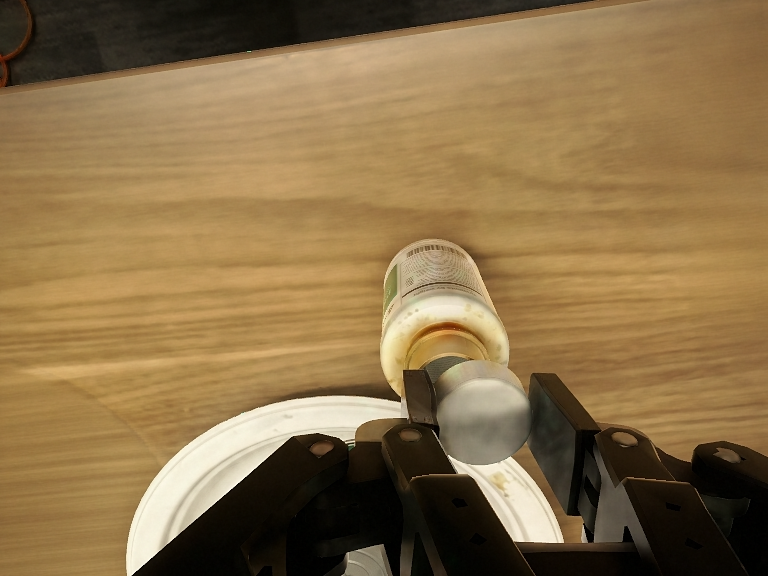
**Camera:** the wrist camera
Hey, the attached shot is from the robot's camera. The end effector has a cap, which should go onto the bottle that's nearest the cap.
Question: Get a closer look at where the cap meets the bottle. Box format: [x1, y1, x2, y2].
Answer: [390, 290, 590, 490]
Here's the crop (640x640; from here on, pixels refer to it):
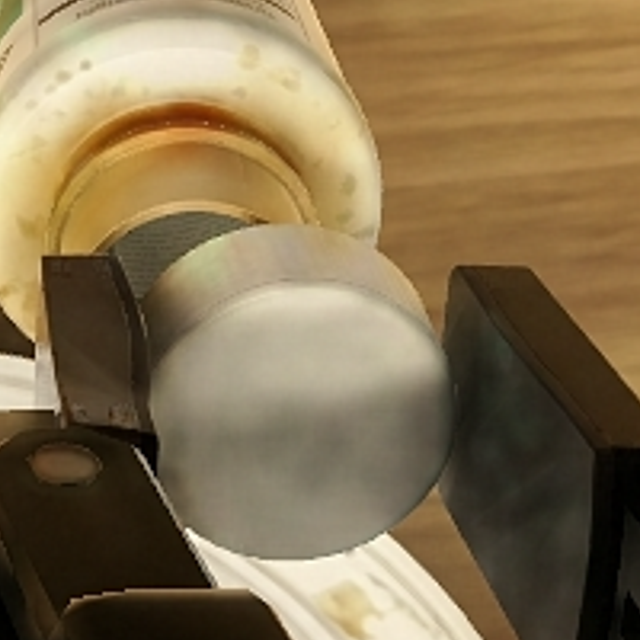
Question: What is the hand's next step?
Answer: Tilt the cap's tail end 4° to the left, pivoting on its leading end. Shift the cap 6.1 mm to the left and 3.4 mm nearer to the camera. Then guide it straight on.
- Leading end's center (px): (274,363)
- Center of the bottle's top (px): (193,311)
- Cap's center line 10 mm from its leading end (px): (297,421)
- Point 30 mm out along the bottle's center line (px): (227,503)
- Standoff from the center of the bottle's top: 5.8 mm
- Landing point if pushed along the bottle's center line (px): (266,330)
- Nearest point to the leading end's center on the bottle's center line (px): (199,343)
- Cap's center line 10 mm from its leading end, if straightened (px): (289,424)
